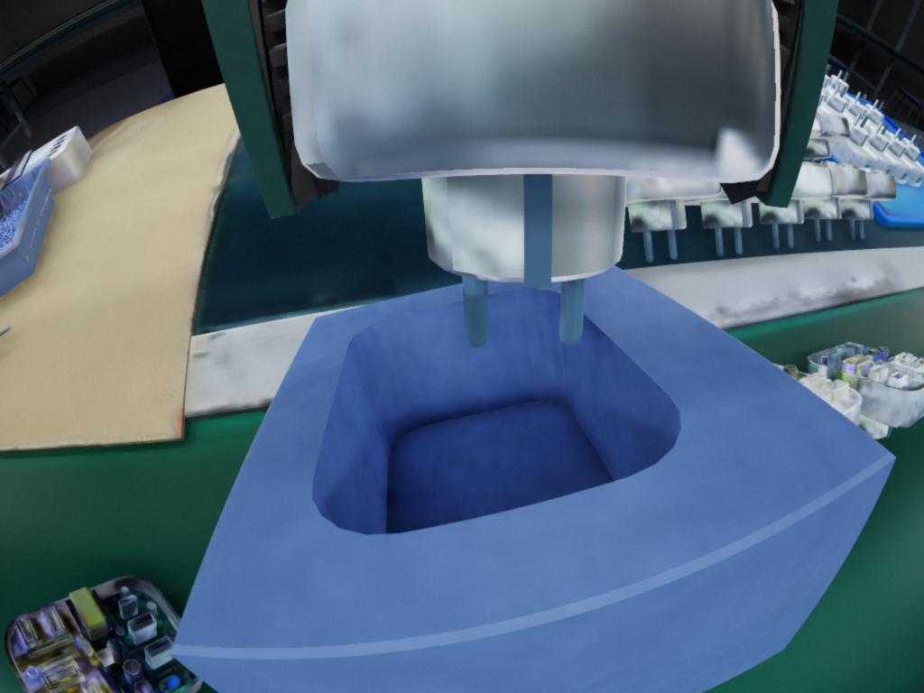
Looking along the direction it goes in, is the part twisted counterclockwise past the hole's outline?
No.
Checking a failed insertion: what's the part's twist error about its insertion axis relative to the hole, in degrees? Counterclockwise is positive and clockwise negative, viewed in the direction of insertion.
-9°
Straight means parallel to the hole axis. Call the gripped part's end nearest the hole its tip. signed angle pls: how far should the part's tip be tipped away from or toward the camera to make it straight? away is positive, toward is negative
-2°
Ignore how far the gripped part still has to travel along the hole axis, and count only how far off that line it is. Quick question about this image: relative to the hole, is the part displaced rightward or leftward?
It's displaced rightward.
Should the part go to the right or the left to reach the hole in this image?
The left
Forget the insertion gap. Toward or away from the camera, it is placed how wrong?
Too far away from the camera
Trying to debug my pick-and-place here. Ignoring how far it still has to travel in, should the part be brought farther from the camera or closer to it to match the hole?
Closer
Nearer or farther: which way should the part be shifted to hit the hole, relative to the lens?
Nearer
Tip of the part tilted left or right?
Left
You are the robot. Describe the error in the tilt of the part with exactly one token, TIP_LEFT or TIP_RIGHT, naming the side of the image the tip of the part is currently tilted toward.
TIP_LEFT
